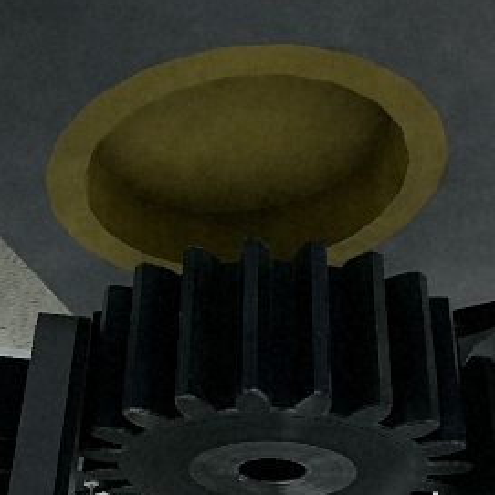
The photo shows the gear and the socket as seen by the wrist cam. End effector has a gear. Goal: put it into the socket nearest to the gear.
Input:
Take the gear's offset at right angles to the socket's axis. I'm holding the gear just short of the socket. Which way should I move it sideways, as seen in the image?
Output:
Left.
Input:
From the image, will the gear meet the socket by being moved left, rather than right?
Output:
Yes
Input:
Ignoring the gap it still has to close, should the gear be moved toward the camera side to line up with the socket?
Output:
No
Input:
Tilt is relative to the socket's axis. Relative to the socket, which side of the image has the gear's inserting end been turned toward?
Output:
Right
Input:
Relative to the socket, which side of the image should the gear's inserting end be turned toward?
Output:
Left
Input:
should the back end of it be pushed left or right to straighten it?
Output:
right
